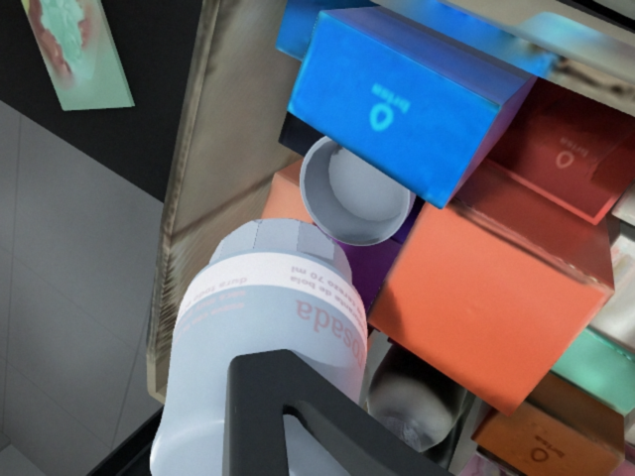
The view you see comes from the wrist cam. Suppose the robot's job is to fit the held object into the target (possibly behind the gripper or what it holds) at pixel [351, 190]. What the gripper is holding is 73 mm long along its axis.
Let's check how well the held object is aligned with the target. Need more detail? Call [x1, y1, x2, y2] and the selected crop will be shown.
[110, 40, 480, 410]
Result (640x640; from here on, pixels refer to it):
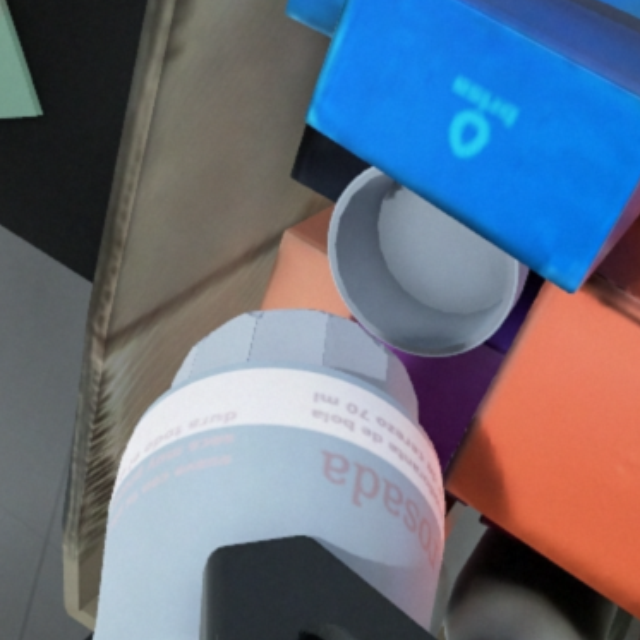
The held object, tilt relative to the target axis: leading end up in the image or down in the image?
up
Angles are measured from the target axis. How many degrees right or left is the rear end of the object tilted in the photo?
24° right.
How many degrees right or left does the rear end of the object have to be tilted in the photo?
24° left.
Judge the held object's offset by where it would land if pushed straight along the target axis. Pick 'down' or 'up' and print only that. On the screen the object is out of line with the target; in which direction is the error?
down
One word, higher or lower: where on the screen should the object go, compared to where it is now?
higher
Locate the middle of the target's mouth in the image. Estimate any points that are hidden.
[418, 261]
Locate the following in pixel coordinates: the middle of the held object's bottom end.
[295, 405]
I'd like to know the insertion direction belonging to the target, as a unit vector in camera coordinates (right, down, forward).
[0.45, -0.37, 0.81]
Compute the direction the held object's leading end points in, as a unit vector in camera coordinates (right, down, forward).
[0.04, -0.59, 0.81]
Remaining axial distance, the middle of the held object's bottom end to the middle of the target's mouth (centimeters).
7.39 cm
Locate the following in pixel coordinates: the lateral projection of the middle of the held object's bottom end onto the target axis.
[263, 376]
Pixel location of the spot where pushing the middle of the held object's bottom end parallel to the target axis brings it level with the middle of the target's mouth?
[442, 282]
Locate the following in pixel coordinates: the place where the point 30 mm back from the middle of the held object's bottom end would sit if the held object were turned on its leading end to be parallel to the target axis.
[202, 483]
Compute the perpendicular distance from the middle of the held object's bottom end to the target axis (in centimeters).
0.84 cm
